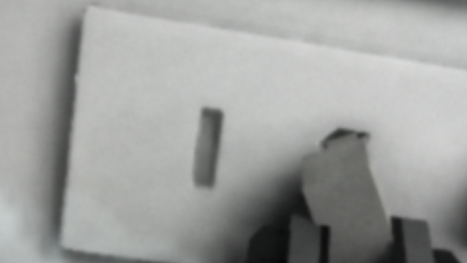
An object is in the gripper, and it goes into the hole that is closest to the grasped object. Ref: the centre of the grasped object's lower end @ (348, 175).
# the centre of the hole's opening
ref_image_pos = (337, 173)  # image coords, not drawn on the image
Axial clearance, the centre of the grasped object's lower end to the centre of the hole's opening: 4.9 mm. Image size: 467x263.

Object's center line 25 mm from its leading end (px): (353, 227)
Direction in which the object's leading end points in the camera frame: [-0.08, -0.42, 0.90]
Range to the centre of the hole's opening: 20.4 cm
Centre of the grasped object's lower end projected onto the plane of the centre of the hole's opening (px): (348, 171)
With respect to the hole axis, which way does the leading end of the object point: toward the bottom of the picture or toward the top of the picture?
Up
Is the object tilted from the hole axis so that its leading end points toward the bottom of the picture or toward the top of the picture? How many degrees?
Up, 13 degrees
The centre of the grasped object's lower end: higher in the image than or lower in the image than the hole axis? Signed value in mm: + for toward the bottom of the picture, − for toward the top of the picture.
0
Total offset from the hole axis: 2 mm
